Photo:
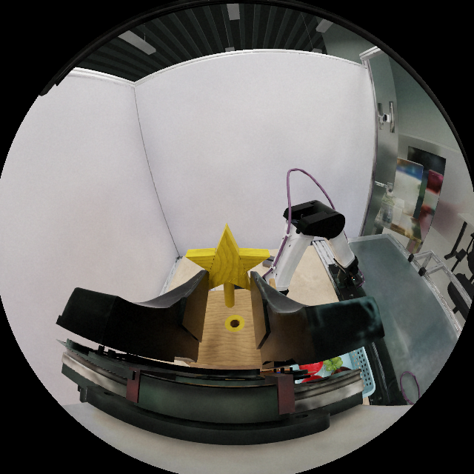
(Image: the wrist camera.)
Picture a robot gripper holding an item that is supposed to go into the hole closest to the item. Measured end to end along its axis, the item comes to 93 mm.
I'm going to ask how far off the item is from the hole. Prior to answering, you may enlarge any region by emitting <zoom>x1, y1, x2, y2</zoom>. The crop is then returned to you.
<zoom>190, 260, 290, 360</zoom>
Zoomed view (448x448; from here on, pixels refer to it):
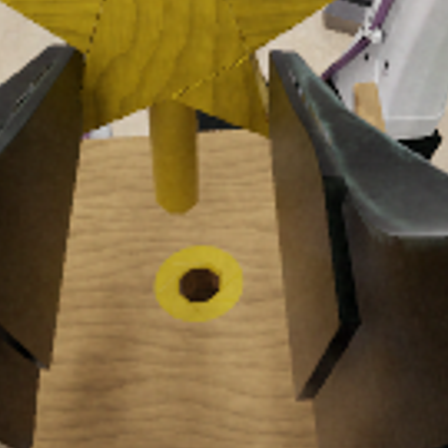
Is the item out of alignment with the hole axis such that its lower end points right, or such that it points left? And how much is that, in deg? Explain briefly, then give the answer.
Lower end at (177, 202)
50 mm back along its center line: (169, 45)
If it were straight, that would be at (135, 56)
The difference has a component of 35.6 px right
At about 5.19 px/mm, that's 35.6 / 5.19 = 6.9 mm
Its upper end leans asin(6.9 / 50) = 8° that way, so its lower end points left
Answer: 8 deg left
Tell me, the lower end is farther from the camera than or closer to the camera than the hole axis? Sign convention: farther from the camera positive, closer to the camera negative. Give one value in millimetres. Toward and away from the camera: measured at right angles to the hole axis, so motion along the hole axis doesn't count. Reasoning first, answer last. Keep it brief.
Lower end at (177, 202), hole at (198, 283)
Gap along the axis ≈ 33.7 mm
Pushed straight in, it lands at (198, 268)
Its miss has a component of 13.7 px farther from the camera
Scale that way ≈ 3.13 px/mm
Offset = 13.7 / 3.13 = 4.4 mm
Answer: +4.4
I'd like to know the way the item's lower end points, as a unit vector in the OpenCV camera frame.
[0.01, 0.87, 0.49]
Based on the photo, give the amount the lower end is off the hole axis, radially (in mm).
4.5
